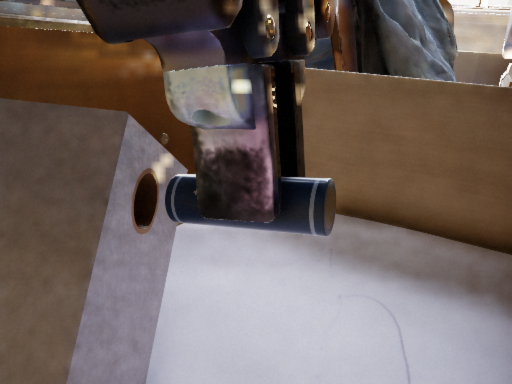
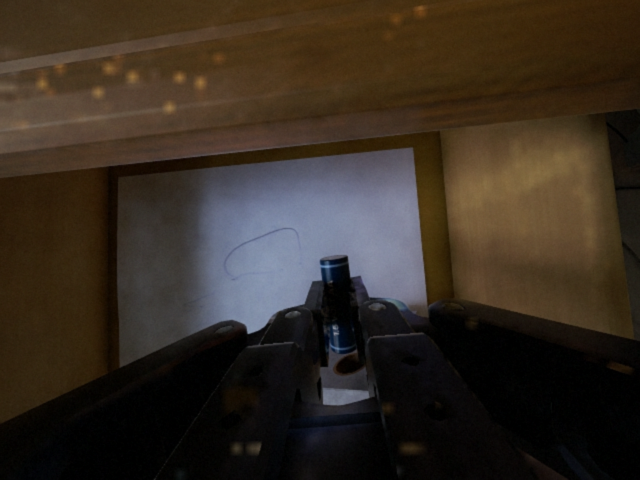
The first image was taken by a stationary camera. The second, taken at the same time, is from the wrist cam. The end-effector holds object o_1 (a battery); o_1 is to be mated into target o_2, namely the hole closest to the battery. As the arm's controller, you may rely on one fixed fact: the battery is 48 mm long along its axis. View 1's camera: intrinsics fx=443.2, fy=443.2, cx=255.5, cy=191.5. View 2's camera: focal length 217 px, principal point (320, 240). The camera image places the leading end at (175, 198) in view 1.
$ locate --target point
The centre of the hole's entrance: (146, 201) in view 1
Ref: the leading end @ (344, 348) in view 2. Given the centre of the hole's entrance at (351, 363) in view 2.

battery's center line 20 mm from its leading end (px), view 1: (234, 202)
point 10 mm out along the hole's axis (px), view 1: (177, 206)
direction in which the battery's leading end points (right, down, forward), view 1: [-0.91, -0.05, 0.42]
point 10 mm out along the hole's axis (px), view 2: (344, 344)
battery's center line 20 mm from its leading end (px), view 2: (339, 310)
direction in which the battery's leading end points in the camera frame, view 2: [0.13, 0.99, 0.08]
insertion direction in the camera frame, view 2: [0.34, 0.94, -0.08]
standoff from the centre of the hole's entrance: 9.2 mm
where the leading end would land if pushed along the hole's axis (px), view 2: (350, 365)
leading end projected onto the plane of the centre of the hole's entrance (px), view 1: (146, 194)
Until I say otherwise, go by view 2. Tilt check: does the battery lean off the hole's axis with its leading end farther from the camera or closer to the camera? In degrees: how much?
10° farther
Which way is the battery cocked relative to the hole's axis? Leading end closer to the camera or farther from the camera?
farther
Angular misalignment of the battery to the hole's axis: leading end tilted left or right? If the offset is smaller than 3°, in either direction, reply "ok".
left
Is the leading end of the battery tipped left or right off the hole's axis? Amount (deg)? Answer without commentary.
12° left
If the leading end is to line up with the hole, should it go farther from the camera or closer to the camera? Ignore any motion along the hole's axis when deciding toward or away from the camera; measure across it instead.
farther
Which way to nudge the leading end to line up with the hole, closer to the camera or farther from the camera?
farther
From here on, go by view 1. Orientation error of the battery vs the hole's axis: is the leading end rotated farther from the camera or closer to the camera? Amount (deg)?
15° farther
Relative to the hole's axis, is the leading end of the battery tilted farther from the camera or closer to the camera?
farther
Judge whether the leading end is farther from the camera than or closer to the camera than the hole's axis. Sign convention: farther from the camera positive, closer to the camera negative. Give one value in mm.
-0.5
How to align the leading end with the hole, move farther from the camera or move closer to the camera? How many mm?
0.5 mm farther
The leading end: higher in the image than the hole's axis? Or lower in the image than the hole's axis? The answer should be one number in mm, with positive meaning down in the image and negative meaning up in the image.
-2.3
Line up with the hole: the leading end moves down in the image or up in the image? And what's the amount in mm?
2.3 mm down
